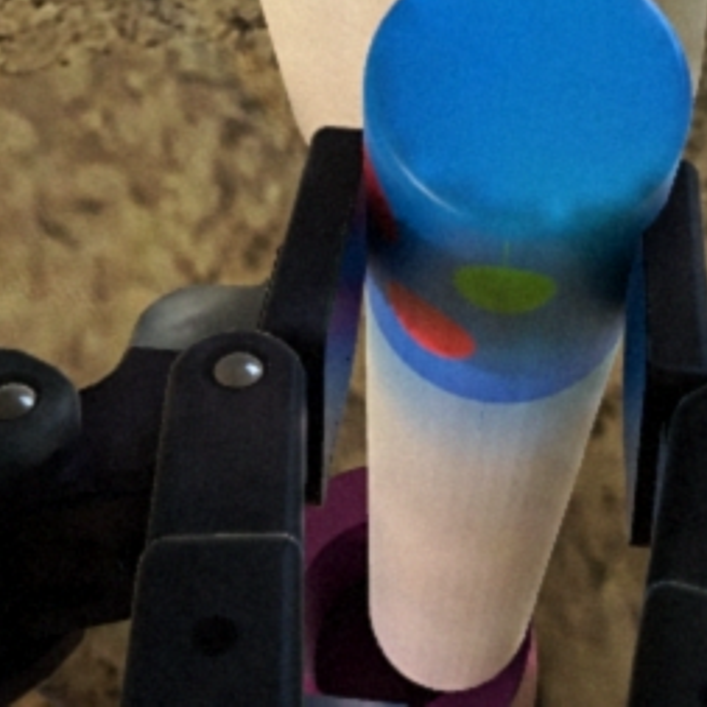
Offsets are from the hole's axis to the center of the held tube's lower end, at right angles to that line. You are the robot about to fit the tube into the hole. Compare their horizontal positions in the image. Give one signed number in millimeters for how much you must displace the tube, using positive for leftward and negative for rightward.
+14.2 mm

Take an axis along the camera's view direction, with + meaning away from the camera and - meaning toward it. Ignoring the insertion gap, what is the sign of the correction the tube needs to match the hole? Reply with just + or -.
+

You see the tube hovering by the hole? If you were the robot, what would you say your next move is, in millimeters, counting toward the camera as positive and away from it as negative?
-4.4 mm

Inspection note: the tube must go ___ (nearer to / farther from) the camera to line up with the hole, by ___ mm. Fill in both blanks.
Farther from, 4.4 mm

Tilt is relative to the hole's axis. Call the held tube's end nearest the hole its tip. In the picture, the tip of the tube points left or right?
left

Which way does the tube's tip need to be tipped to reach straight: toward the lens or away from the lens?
Toward the lens, by 4°.

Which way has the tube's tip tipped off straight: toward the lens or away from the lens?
Away from the lens, by 4°.

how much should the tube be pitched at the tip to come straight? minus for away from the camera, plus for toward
+4°
